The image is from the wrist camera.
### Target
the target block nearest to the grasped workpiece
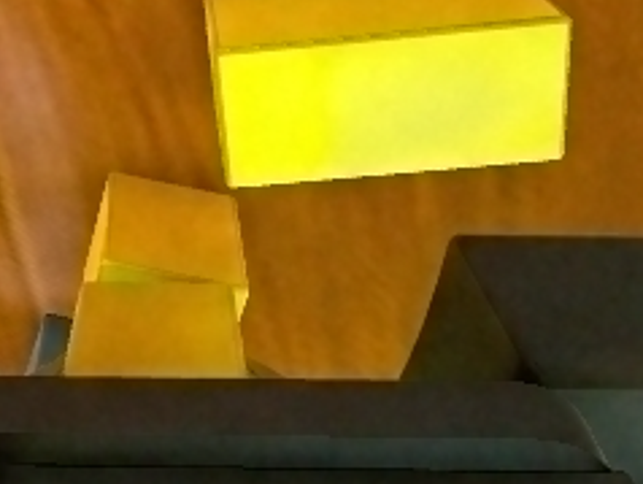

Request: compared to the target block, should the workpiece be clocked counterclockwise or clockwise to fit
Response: clockwise
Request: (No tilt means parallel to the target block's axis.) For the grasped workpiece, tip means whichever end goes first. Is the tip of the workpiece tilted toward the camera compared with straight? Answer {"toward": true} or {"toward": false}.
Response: {"toward": false}
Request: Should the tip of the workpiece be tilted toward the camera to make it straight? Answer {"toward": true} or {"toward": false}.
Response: {"toward": true}
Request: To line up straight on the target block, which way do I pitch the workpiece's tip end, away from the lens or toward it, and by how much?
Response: Toward the lens, 13°
